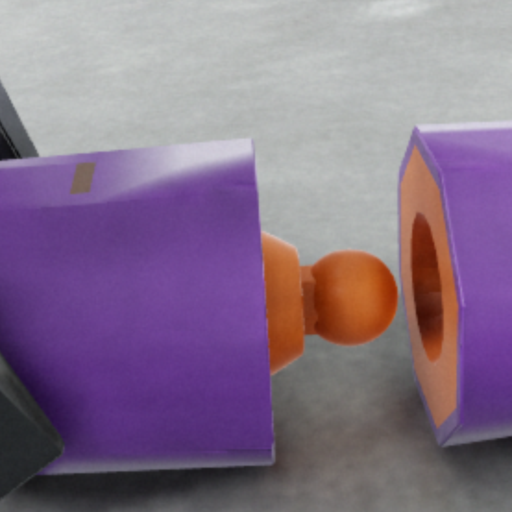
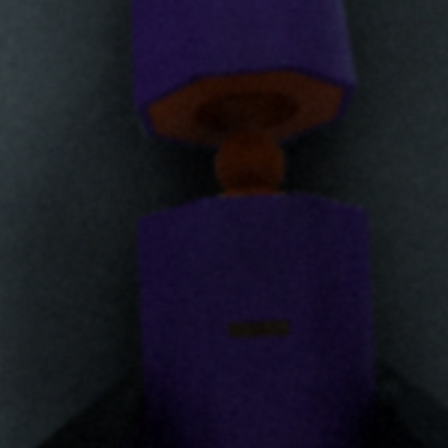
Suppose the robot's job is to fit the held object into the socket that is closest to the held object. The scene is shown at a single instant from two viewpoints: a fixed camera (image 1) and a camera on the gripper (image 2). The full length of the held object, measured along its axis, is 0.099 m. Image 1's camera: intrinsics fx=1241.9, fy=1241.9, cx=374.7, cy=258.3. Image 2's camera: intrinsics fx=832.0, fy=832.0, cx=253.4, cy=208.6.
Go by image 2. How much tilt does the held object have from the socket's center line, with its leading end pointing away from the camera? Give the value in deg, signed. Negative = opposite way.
1
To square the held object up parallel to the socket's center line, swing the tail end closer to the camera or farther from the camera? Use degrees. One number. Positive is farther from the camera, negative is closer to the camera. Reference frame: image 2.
1
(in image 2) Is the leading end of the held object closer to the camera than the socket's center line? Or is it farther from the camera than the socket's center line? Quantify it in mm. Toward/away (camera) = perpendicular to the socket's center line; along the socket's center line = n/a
0.4 mm farther
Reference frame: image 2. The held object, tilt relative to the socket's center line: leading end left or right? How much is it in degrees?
3 degrees right
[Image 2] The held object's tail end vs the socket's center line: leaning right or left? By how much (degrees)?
3 degrees left
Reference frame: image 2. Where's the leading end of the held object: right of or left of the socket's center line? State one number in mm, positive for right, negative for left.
0.0
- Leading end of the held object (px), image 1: (397, 294)
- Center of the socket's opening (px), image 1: (427, 287)
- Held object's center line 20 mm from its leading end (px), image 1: (219, 306)
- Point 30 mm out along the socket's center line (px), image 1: (159, 317)
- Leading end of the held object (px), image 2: (248, 132)
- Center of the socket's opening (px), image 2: (246, 111)
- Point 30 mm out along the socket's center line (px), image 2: (265, 298)
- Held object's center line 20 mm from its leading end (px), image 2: (253, 256)
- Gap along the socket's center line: 3.4 mm
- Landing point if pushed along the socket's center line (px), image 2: (246, 112)
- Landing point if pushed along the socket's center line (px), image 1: (427, 290)
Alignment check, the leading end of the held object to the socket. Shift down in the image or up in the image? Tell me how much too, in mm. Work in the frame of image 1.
0.4 mm up
